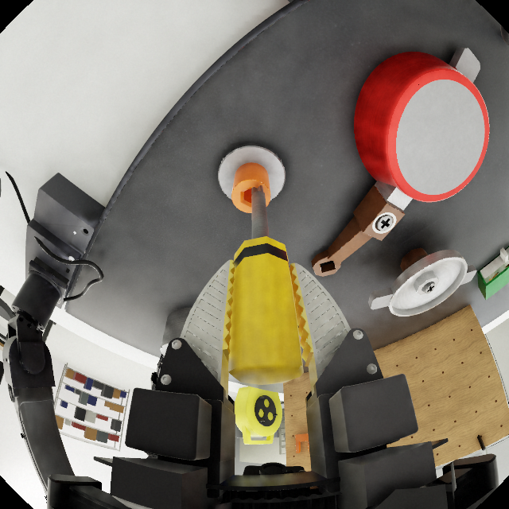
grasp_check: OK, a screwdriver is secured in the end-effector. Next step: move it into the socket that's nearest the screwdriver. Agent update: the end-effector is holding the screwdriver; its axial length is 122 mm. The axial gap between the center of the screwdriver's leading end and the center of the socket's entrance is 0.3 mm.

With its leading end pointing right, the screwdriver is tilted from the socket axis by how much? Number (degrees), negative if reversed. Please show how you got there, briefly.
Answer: Leading end at [258, 189]
50 mm back along its center line: [260, 235]
If it were straight, that would be at [259, 236]
The difference has a component of 1.5 px right
At about 1.91 px/mm, that's 1.5 / 1.91 = 0.8 mm
Its tail end leans asin(0.8 / 50) = 1° that way, so its leading end points left
=> -1
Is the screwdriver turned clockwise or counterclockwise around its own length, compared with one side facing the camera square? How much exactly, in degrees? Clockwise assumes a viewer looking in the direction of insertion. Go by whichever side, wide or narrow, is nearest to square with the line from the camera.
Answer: 11° counterclockwise
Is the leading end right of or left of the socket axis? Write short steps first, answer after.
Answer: Leading end at [258, 189], socket at [251, 197]
Gap along the axis ≈ 0.3 mm
Pushed straight in, it lands at [258, 189]
Its miss has a component of 6.9 px right
Scale that way ≈ 1.43 px/mm
Offset = 6.9 / 1.43 = 4.8 mm
=> right
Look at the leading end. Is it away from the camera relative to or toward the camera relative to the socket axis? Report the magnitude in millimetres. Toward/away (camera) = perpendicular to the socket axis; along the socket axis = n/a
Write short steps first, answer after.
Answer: Leading end at [258, 189], socket at [251, 197]
Gap along the axis ≈ 0.3 mm
Pushed straight in, it lands at [258, 189]
Its miss has a component of 7.6 px toward the camera
Scale that way ≈ 1.23 px/mm
Offset = 7.6 / 1.23 = 6.2 mm
=> 6.2 mm toward
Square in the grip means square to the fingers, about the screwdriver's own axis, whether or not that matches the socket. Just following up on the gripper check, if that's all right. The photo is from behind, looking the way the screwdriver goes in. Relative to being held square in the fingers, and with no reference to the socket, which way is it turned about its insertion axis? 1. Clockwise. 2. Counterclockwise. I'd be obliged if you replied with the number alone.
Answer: 2
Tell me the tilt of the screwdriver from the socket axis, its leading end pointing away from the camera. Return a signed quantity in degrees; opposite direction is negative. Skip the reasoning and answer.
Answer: 0
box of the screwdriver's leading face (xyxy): [251, 184, 264, 195]
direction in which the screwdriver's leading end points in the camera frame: [-0.01, -0.70, 0.71]
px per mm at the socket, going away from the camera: 1.2
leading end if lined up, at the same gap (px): [251, 197]
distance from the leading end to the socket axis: 7.8 mm
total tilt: 1°
